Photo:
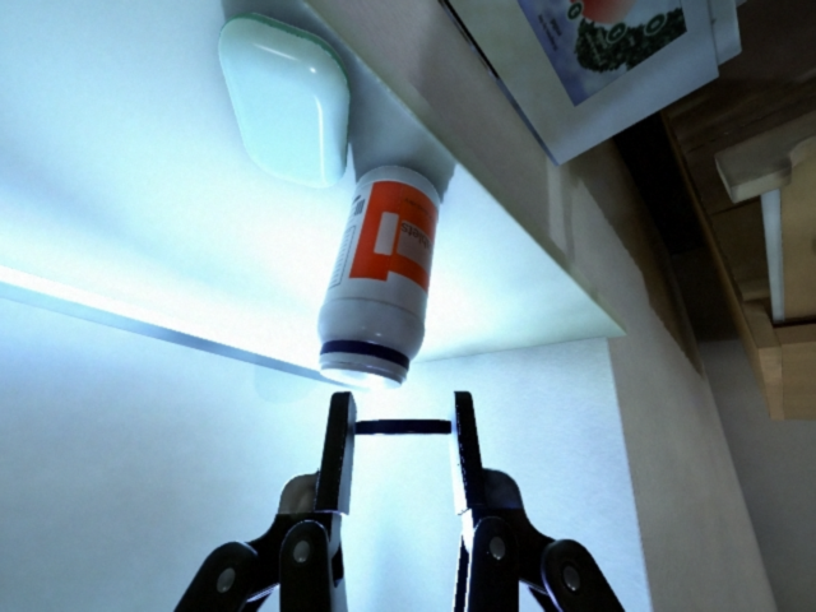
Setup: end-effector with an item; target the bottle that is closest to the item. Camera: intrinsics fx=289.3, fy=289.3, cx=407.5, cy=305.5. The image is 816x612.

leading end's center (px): (404, 421)
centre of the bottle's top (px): (361, 380)
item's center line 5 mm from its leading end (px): (403, 435)
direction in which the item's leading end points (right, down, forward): [0.00, -0.91, 0.42]
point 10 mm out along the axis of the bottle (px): (356, 405)
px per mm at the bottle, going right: 2.4
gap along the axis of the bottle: 13.6 mm
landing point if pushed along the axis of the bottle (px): (408, 387)
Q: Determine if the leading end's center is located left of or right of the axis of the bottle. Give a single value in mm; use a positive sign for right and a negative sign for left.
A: +20.3
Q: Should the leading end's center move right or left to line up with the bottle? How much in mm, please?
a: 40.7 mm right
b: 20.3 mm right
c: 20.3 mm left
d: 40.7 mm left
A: c
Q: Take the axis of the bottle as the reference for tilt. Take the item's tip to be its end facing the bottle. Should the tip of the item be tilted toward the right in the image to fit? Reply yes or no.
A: yes
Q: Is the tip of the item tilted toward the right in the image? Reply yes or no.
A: no
